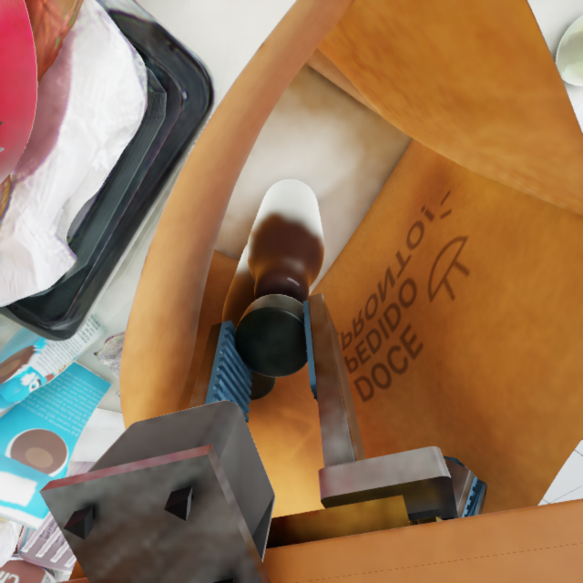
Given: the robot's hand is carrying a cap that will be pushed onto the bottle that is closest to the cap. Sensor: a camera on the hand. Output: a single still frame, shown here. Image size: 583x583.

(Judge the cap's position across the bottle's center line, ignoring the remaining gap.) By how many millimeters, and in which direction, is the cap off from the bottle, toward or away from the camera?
3.2 mm away from the camera
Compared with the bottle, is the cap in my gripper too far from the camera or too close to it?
It's too far from the camera.
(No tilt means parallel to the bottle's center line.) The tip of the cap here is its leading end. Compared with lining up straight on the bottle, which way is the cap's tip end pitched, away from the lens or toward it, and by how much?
Away from the lens, 6.1°
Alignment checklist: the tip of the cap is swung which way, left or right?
right
